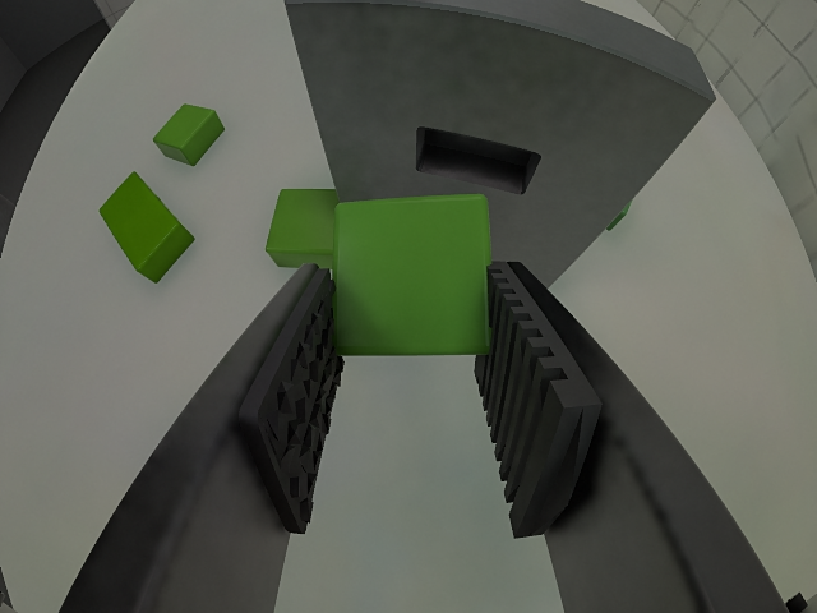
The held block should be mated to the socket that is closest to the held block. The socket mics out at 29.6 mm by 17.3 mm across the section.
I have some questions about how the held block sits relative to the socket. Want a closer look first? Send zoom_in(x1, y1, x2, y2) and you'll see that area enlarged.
zoom_in(280, 0, 740, 460)
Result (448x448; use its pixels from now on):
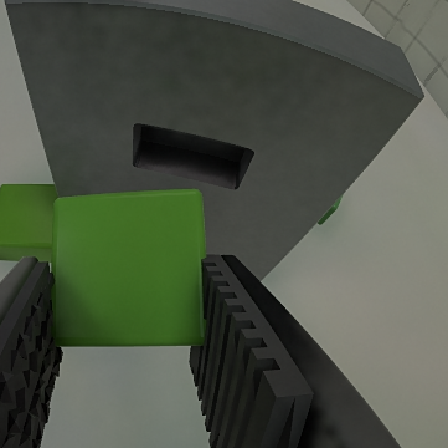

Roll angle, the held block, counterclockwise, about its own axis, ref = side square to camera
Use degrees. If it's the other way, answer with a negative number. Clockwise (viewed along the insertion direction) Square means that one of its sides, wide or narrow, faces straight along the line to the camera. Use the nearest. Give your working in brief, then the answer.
Across its leading end, its midline runs from (64, 210) to (199, 202)
Square to the camera, that would run from (62, 207) to (198, 205)
So it's rolled about 7° counterclockwise
Final answer: 7

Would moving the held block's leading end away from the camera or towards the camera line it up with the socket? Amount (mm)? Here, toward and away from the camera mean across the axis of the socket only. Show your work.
Leading end at (130, 205), socket at (189, 157)
Gap along the axis ≈ 21.7 mm
Pushed straight in, it lands at (151, 133)
Its miss has a component of 14.6 px towards the camera
Scale that way ≈ 2.67 px/mm
Offset = 14.6 / 2.67 = 5.5 mm
Final answer: away, 5.5 mm

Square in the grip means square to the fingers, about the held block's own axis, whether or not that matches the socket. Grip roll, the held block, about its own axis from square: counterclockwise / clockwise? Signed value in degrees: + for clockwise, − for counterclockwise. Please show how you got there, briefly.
Across its leading end, its midline runs from (64, 210) to (199, 202)
Square in the fingers, that would run from (62, 207) to (198, 206)
So it's rolled about 8° counterclockwise
Final answer: -8

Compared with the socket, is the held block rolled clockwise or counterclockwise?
counterclockwise

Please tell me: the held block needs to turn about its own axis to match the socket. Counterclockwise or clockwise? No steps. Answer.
clockwise

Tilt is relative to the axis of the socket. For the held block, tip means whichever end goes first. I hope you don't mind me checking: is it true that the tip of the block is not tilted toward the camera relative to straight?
No

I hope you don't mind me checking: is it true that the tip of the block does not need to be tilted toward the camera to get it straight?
Yes

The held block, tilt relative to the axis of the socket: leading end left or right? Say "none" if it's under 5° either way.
left

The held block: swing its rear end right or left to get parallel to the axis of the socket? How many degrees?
left, 15°

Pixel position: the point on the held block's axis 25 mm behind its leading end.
(132, 326)

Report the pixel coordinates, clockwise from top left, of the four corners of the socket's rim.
(133, 122), (256, 150), (237, 190), (132, 166)

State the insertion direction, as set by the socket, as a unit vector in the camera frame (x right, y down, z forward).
[0.24, -0.93, 0.29]

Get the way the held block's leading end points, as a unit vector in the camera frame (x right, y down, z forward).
[-0.01, -0.99, 0.11]
